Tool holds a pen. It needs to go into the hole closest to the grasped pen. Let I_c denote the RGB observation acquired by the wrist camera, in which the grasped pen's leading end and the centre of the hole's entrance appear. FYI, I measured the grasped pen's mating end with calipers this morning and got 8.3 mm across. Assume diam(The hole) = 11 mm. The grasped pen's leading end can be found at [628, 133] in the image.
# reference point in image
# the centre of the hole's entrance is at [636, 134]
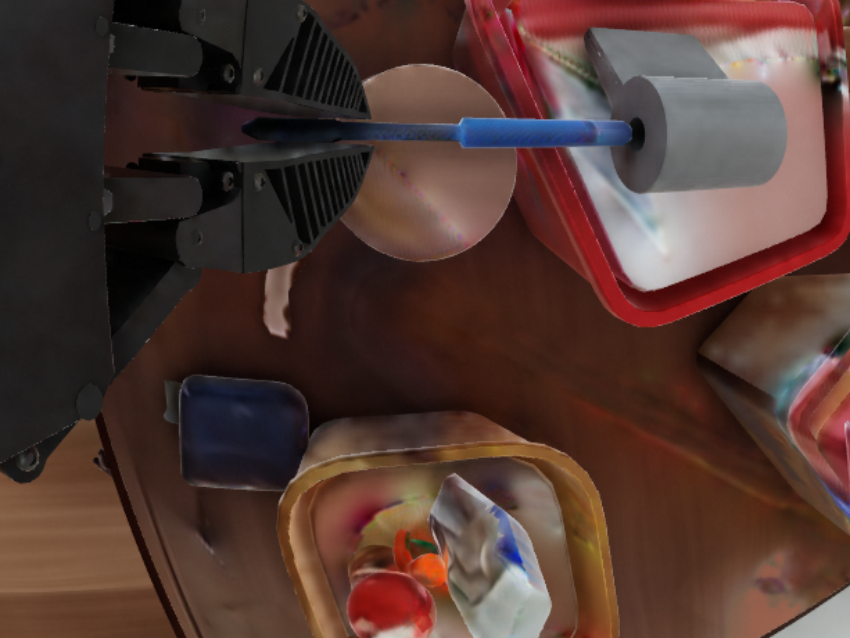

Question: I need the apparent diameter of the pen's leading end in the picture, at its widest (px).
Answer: 22 px
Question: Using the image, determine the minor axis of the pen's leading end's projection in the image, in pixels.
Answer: 10 px
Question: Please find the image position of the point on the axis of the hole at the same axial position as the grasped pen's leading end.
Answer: [635, 134]
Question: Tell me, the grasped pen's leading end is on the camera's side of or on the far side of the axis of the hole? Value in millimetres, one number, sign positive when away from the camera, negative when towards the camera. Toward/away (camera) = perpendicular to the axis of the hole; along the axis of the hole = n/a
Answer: 4.0
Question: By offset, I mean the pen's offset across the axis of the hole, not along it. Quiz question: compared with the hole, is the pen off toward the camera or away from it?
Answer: Away from it
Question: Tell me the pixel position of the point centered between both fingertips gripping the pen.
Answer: [328, 130]
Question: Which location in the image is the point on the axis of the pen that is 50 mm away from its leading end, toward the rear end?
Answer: [474, 132]
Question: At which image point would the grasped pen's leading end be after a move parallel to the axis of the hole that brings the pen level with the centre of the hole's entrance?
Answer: [629, 133]
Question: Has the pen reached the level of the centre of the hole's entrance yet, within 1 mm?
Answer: Yes
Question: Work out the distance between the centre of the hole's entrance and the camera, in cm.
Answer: 21.3 cm
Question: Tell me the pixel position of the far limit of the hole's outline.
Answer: [627, 134]
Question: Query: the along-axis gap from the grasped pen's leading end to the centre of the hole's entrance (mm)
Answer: 0.4 mm
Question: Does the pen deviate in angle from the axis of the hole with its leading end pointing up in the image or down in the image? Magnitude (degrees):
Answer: 0 deg
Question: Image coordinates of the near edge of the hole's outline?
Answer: [645, 134]
